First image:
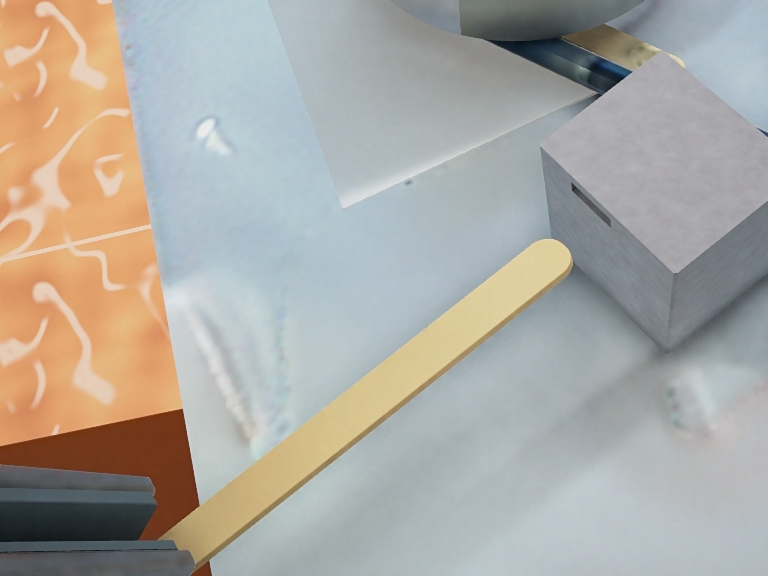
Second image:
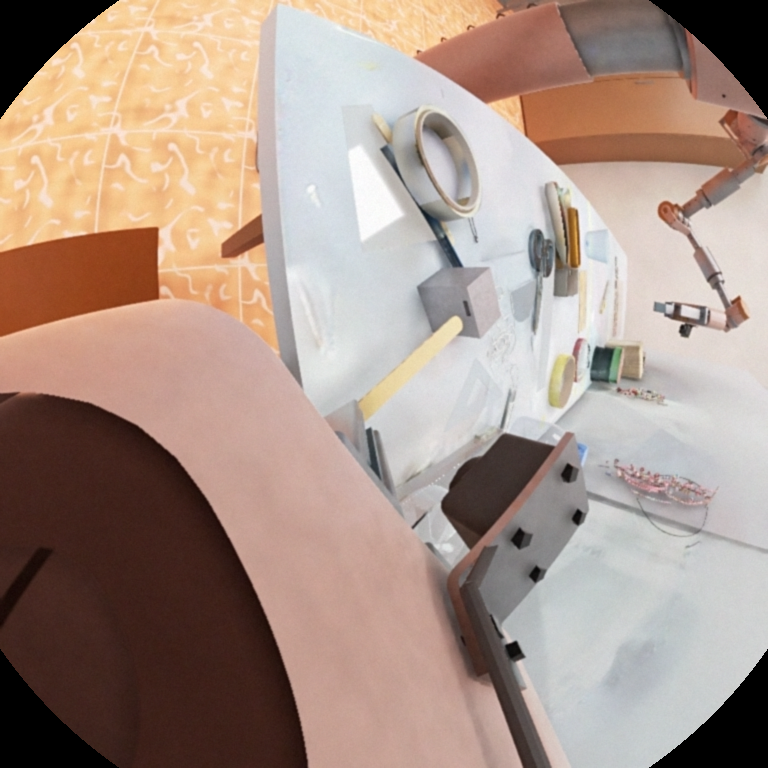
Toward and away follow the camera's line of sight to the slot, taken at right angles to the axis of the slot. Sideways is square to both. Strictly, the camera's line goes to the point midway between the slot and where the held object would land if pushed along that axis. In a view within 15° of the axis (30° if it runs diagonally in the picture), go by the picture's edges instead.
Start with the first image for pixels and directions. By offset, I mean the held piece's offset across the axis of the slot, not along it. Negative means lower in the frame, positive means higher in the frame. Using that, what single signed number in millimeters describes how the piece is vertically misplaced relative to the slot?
-3 mm
